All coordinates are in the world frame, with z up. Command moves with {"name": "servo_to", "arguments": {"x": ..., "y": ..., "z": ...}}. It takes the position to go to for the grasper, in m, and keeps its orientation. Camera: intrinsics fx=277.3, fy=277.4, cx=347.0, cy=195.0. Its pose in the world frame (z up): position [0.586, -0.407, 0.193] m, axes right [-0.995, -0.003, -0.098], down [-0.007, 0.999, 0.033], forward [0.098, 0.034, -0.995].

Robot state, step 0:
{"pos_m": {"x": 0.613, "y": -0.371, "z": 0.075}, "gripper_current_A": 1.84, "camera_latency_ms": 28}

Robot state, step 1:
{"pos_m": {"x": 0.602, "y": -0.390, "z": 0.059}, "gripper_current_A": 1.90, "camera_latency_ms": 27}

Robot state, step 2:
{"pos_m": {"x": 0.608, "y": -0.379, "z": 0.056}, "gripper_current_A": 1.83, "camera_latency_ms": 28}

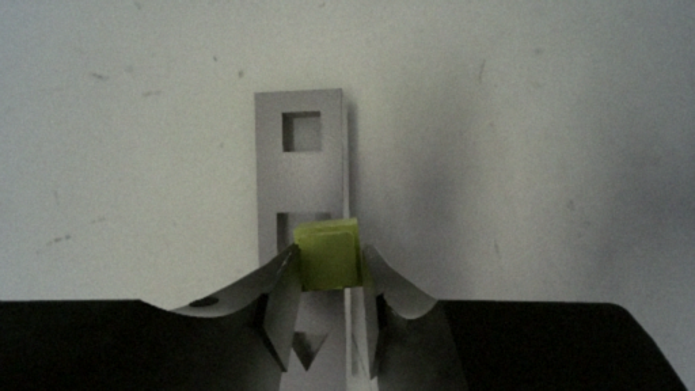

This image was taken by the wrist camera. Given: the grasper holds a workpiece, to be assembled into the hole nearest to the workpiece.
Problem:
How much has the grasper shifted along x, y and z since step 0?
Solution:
{"x": -0.005, "y": -0.008, "z": -0.019}
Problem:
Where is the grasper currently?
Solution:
{"x": 0.608, "y": -0.379, "z": 0.056}
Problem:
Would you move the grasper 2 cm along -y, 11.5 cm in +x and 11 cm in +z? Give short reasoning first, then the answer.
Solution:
Now at {"x": 0.608, "y": -0.379, "z": 0.056}
Move by {"x": 0.115, "y": -0.020, "z": 0.110}
x: 0.608 + 0.115 = 0.723
y: -0.379 - 0.020 = -0.399
z: 0.056 + 0.110 = 0.166
=> {"name": "servo_to", "arguments": {"x": 0.723, "y": -0.399, "z": 0.166}}
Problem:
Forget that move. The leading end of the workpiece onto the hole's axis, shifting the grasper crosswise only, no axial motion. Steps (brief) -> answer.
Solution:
Now at {"x": 0.608, "y": -0.379, "z": 0.056}
Move by {"x": 0.017, "y": -0.003, "z": 0.000}
x: 0.608 + 0.017 = 0.625
y: -0.379 - 0.003 = -0.382
z: 0.056 + 0.000 = 0.056
=> {"name": "servo_to", "arguments": {"x": 0.625, "y": -0.382, "z": 0.056}}
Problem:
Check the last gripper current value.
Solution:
1.83 A
